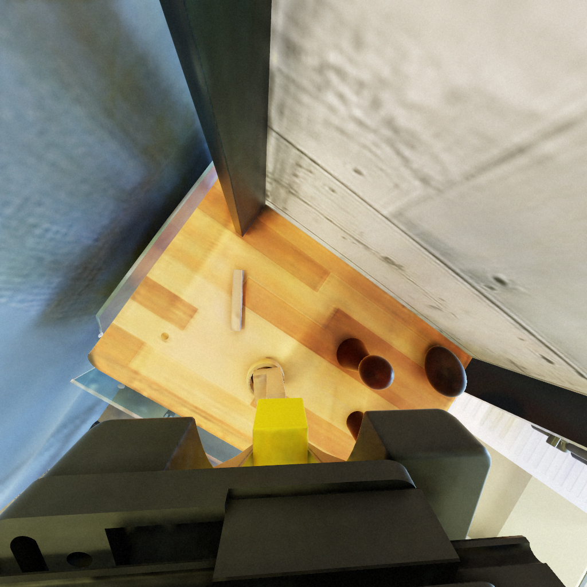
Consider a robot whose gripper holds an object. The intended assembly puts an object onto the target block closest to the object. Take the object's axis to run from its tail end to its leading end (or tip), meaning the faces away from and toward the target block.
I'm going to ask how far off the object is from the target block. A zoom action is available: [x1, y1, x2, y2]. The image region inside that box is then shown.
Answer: [200, 360, 340, 500]
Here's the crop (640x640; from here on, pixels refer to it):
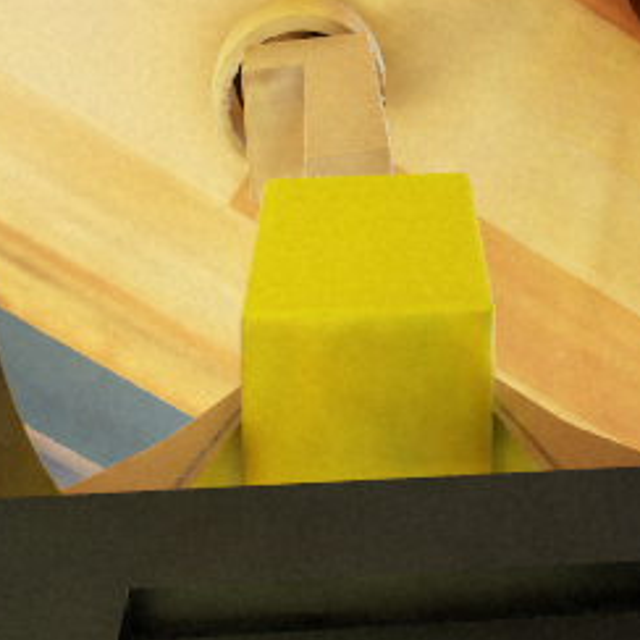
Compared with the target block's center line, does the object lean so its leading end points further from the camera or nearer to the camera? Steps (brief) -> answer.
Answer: Leading end at [367, 371]
10 mm back along its center line: [367, 428]
If it were straight, that would be at [372, 424]
The difference has a component of 3.4 px further from the camera
At about 7.31 px/mm, that's 3.4 / 7.31 = 0.5 mm
Its tail end leans asin(0.5 / 10) = 3° that way, so its leading end points nearer to the camera
=> nearer
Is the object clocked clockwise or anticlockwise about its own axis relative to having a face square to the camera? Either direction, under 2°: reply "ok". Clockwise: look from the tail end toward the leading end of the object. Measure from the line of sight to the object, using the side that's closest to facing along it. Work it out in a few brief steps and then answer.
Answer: Across its leading end, its midline runs from [265, 376] to [468, 366]
Square to the camera, that would run from [265, 376] to [468, 366]
So it's rolled about 0°
=> ok
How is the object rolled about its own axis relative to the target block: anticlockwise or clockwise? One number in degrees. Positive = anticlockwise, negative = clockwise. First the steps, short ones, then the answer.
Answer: Across its leading end, its midline runs from [265, 376] to [468, 366]
Matched to the target block, that would run from [265, 383] to [468, 359]
So it's rolled about 4° clockwise
=> -4
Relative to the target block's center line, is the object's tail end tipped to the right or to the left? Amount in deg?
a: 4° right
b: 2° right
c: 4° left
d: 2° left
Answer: c
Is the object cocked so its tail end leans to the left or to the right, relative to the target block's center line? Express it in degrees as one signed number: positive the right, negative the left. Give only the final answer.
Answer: -4
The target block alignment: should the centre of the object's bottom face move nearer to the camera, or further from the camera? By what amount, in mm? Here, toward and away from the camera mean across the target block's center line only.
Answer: 0.2 mm further
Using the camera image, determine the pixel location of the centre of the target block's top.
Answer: [352, 232]
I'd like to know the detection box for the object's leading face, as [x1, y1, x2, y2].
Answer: [263, 168, 470, 570]
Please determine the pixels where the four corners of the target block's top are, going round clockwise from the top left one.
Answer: [301, 157], [388, 144], [401, 306], [315, 320]
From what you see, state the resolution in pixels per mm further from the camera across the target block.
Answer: 5.5
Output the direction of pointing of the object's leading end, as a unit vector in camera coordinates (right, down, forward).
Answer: [-0.06, -0.08, 0.99]
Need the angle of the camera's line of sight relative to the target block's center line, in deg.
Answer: 30
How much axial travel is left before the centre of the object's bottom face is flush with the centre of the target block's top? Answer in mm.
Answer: 35.6 mm
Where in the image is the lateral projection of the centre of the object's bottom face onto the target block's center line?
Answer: [366, 373]
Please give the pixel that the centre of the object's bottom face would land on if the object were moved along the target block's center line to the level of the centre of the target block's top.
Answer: [353, 231]
